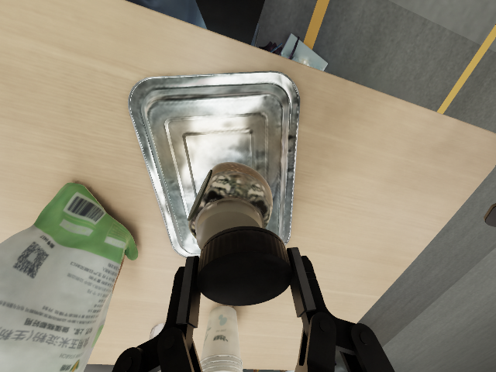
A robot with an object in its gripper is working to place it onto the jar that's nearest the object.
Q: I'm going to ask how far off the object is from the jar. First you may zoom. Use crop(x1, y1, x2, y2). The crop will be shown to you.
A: crop(140, 130, 330, 320)
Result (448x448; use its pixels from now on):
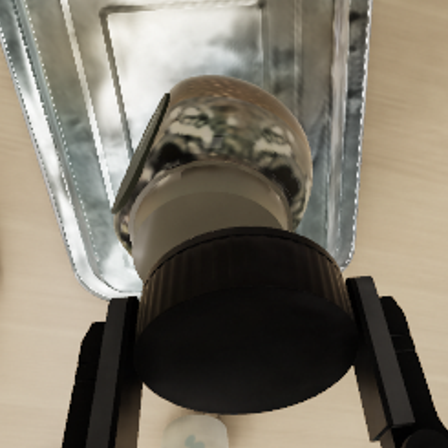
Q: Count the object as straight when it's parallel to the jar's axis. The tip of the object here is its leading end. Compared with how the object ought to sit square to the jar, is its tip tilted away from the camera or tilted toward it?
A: Toward it
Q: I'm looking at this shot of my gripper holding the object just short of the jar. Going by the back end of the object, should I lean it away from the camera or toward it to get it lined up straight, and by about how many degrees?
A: Toward the camera, 6°
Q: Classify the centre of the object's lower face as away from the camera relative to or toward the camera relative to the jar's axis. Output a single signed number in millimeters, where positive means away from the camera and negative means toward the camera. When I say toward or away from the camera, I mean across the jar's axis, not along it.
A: 0.2
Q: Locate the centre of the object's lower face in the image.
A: (244, 298)
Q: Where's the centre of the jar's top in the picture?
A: (211, 256)
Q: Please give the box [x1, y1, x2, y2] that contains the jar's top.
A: [131, 191, 288, 311]
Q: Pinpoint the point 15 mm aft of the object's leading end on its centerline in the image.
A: (246, 343)
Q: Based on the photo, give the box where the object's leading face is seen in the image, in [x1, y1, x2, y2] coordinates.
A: [141, 225, 343, 355]
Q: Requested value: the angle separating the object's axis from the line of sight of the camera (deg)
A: 54°
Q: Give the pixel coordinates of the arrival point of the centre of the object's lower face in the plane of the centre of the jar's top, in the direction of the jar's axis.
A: (241, 255)
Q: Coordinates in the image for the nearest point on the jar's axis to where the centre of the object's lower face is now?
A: (209, 299)
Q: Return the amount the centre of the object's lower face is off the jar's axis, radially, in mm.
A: 10.7 mm
